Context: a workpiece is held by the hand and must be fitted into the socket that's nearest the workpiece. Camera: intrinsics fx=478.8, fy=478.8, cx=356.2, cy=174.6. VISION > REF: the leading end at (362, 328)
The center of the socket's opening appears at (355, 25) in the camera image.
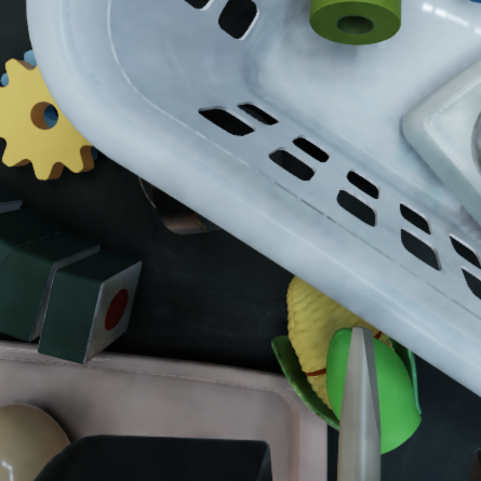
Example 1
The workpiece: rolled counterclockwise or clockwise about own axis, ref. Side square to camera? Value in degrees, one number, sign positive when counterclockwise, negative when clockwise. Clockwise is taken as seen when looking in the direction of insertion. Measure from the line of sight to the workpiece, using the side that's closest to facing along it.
15
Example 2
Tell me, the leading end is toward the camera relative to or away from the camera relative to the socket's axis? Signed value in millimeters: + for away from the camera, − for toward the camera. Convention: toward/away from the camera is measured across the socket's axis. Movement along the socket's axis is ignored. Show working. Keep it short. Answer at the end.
Leading end at (362, 328), socket at (355, 25)
Gap along the axis ≈ 103.9 mm
Pushed straight in, it lands at (371, 25)
Its miss has a component of 0.1 px toward the camera
Scale that way ≈ 1.35 px/mm
Offset = 0.1 / 1.35 = 0.1 mm
Answer: -0.1
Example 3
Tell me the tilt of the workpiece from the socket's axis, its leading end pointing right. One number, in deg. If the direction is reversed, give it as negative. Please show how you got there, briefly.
Leading end at (362, 328)
30 mm back along its center line: (360, 434)
If it were straight, that would be at (360, 429)
The difference has a component of 0.4 px left
At about 3.31 px/mm, that's 0.4 / 3.31 = 0.1 mm
Its tail end leans asin(0.1 / 30) = 0° that way
Answer: 0
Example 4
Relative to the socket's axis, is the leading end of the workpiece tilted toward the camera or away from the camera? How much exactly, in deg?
away, 12°
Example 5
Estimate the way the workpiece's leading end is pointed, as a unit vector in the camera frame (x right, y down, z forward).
[0.03, -0.92, 0.38]
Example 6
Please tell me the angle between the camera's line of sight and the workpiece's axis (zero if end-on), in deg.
85°
